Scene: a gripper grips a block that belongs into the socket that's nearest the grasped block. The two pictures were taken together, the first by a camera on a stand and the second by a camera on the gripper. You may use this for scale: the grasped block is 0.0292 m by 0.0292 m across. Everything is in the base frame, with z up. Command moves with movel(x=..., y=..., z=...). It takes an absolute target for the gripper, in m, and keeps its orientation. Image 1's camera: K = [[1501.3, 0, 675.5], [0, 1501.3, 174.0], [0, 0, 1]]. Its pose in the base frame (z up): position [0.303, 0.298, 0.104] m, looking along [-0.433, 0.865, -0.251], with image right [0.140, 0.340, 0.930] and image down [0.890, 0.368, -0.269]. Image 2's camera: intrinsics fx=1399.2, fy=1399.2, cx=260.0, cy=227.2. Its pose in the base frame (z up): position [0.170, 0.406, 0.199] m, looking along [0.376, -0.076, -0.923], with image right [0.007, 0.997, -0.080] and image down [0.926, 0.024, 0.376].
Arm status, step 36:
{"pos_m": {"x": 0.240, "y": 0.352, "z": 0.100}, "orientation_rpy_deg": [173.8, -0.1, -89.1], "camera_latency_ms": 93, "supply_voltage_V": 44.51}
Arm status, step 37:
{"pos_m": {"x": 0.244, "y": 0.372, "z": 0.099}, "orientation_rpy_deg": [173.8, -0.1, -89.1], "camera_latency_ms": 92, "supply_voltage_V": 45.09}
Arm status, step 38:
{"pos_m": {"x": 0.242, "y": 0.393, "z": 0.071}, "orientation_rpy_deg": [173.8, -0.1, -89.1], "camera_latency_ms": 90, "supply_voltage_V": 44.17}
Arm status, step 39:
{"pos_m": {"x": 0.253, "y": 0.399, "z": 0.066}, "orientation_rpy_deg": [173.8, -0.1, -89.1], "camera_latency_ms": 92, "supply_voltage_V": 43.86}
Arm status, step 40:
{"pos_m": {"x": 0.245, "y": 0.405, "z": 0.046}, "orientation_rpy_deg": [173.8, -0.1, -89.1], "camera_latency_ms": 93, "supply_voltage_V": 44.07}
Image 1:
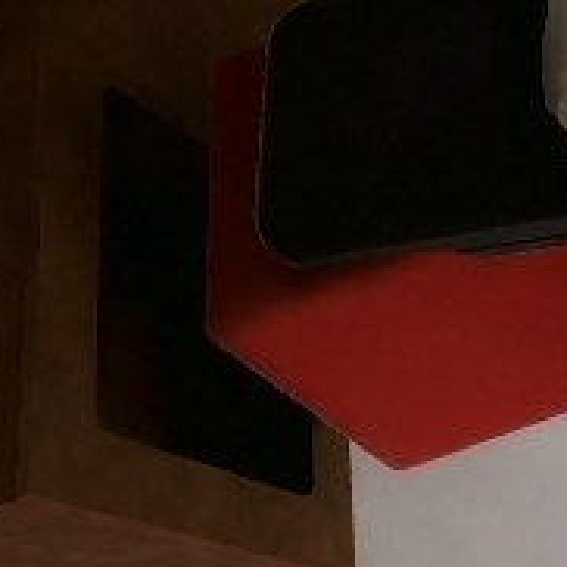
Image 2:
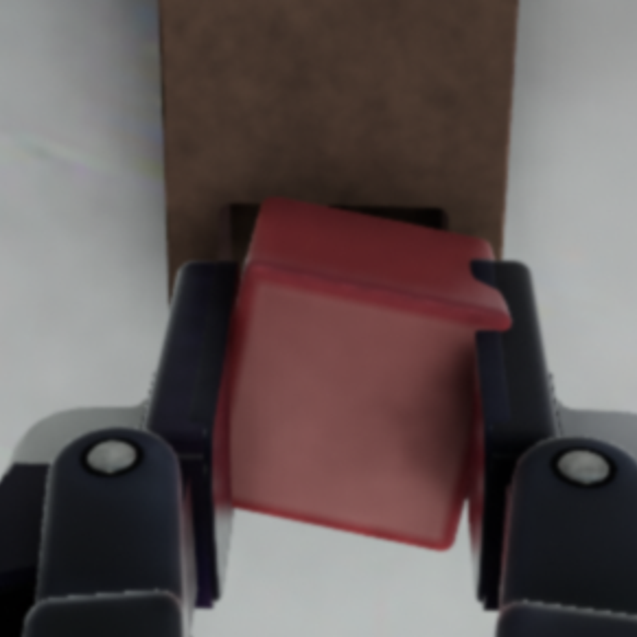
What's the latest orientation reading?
[173.8, -0.1, -89.1]
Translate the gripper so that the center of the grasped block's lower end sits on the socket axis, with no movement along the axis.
movel(x=0.247, y=0.402, z=0.046)
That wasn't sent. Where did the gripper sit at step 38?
{"x": 0.242, "y": 0.393, "z": 0.071}
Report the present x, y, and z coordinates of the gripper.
{"x": 0.245, "y": 0.405, "z": 0.046}
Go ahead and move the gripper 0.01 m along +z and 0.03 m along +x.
movel(x=0.275, y=0.405, z=0.056)
